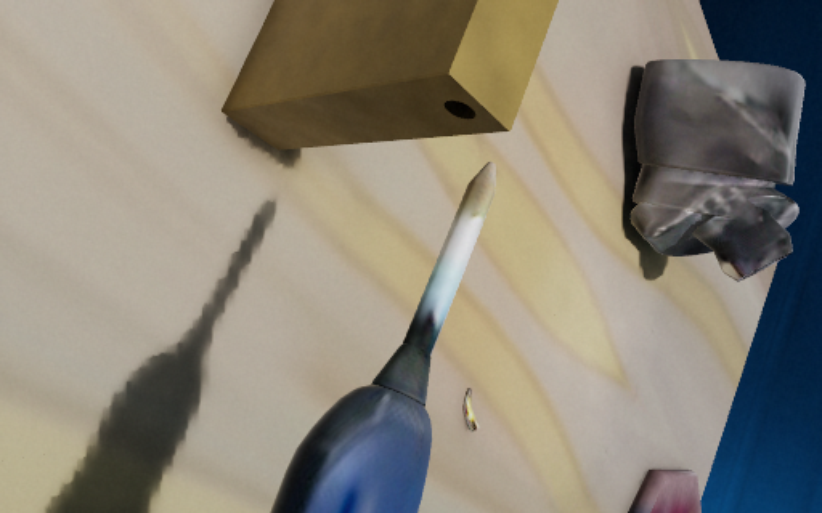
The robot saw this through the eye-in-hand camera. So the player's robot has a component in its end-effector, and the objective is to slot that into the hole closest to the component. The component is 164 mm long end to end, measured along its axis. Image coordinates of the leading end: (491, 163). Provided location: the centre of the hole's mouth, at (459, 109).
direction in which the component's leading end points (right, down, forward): [0.35, -0.88, 0.33]
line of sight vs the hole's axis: 64°
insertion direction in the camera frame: [0.35, -0.90, 0.24]
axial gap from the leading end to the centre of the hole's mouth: 8 mm
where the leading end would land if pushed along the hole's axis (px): (505, 127)
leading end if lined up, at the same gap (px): (446, 145)
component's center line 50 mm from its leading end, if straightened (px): (403, 401)
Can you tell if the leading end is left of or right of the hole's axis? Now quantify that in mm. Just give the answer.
right, 10 mm
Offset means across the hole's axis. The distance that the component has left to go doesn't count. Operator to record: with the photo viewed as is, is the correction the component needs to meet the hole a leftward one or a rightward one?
Leftward
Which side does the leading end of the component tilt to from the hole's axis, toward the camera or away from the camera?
away
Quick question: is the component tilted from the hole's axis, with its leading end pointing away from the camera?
yes
